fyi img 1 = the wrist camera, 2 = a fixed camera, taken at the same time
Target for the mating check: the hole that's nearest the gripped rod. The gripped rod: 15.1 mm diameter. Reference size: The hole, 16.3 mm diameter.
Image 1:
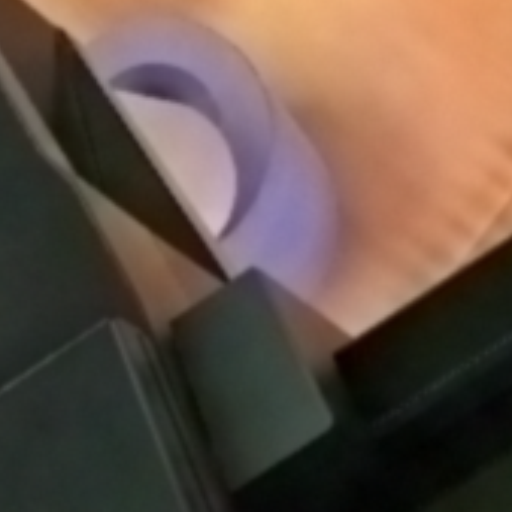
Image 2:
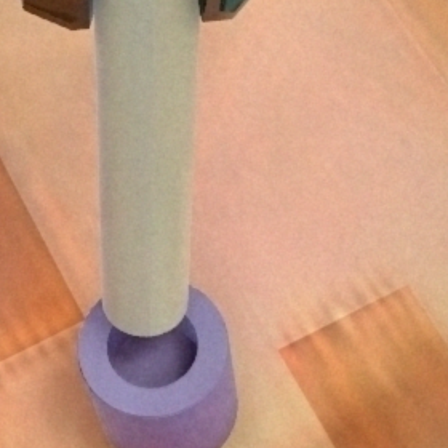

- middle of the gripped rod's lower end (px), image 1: (166, 179)
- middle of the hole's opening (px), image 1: (150, 137)
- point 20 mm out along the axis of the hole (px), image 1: (90, 75)
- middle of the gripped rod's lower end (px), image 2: (144, 302)
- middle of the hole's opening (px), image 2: (152, 345)
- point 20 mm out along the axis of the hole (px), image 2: (140, 300)
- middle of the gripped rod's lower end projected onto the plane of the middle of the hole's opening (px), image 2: (147, 312)
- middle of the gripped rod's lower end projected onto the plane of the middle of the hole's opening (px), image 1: (177, 190)
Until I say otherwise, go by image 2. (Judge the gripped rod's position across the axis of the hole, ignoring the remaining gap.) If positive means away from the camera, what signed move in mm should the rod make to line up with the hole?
-6 mm
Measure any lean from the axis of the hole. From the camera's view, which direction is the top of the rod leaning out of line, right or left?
Right
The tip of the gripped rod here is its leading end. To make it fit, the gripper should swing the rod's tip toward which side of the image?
Right
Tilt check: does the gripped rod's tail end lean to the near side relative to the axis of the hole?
no
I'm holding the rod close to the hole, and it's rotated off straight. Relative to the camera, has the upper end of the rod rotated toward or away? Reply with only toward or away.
away
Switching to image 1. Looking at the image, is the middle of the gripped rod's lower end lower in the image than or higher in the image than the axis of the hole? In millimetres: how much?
6 mm lower
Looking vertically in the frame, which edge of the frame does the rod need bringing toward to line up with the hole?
The top edge
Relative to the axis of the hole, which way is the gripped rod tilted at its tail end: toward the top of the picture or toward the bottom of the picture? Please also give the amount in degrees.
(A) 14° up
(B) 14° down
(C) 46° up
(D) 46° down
B
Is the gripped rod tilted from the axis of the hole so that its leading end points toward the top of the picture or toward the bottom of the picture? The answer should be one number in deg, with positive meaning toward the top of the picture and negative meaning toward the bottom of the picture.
14
